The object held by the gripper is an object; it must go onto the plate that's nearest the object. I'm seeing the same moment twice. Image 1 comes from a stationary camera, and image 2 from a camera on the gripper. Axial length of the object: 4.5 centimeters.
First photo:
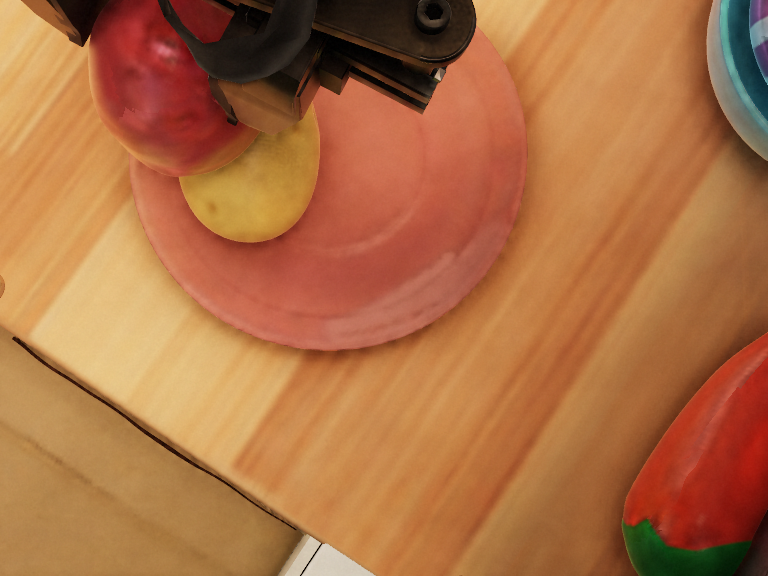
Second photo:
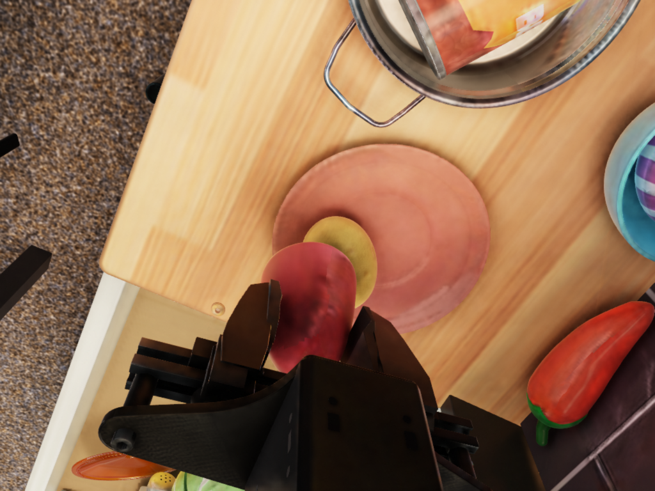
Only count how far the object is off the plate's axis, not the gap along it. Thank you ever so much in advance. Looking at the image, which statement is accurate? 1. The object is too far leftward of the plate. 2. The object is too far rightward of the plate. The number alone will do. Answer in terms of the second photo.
1
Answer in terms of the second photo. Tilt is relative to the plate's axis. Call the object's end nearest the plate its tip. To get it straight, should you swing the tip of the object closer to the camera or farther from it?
farther
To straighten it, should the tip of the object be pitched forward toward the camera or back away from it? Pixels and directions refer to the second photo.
The tip should be pitched back away from the camera.
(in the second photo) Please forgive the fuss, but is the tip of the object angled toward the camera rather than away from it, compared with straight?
Yes
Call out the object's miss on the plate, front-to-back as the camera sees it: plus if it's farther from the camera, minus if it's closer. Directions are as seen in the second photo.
-3.5 mm
